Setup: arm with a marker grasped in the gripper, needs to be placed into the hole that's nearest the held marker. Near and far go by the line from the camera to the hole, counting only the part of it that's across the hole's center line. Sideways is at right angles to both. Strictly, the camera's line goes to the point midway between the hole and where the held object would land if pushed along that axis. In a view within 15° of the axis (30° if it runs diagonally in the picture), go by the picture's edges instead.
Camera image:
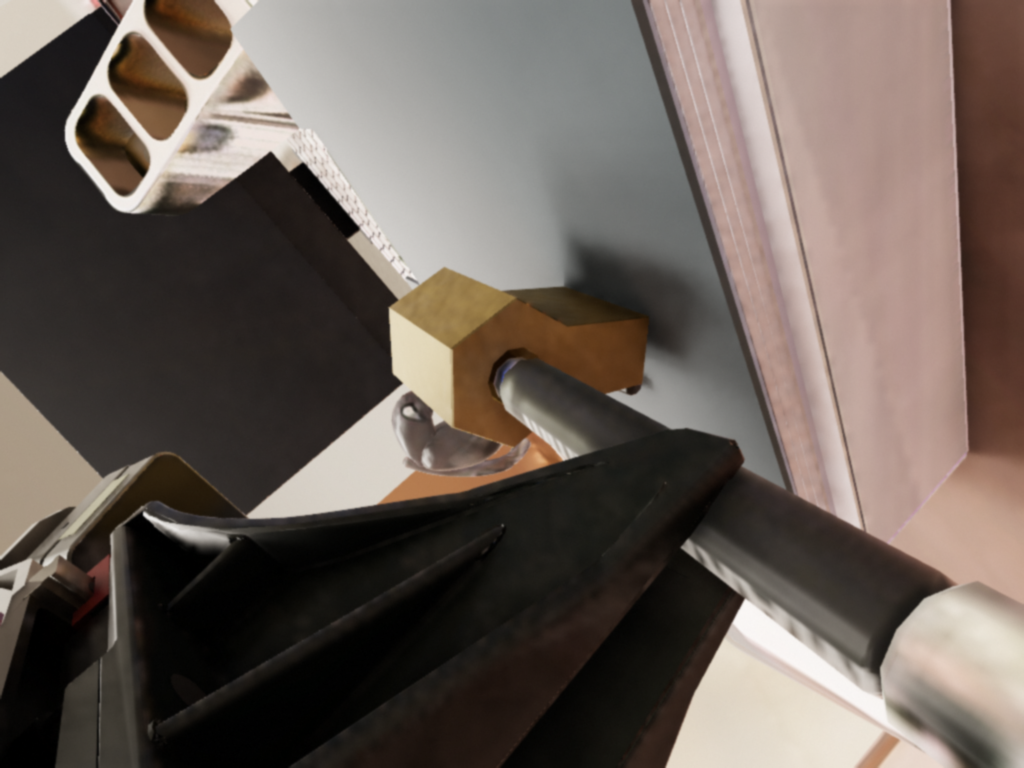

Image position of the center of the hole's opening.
(515,377)
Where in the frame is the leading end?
(514,378)
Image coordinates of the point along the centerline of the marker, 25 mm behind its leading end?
(559,408)
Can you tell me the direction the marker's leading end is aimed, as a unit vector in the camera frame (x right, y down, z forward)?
[-0.40, -0.27, 0.88]
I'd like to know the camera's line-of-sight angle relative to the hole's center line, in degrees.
37
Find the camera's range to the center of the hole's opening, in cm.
16.0 cm
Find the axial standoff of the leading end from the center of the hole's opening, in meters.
0.0036
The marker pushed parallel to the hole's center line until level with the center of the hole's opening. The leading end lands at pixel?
(507,374)
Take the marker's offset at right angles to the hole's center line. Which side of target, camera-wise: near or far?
Near.
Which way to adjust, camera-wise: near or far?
Far.
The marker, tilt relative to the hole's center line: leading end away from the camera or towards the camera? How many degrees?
9° away
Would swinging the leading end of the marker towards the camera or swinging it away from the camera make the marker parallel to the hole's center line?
Towards
